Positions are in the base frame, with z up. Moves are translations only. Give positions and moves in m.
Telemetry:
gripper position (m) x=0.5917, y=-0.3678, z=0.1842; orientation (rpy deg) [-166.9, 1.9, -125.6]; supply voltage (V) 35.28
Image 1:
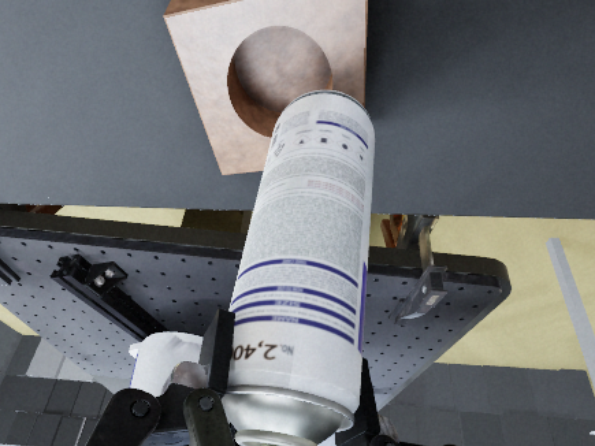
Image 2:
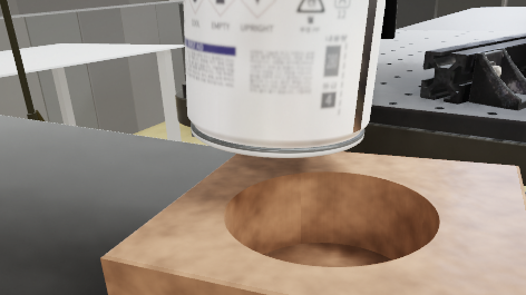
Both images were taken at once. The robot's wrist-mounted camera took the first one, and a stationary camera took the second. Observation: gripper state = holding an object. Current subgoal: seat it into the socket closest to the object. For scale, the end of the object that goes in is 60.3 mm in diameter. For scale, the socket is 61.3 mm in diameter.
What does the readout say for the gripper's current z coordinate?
0.1842 m
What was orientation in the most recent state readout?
[-166.9, 1.9, -125.6]
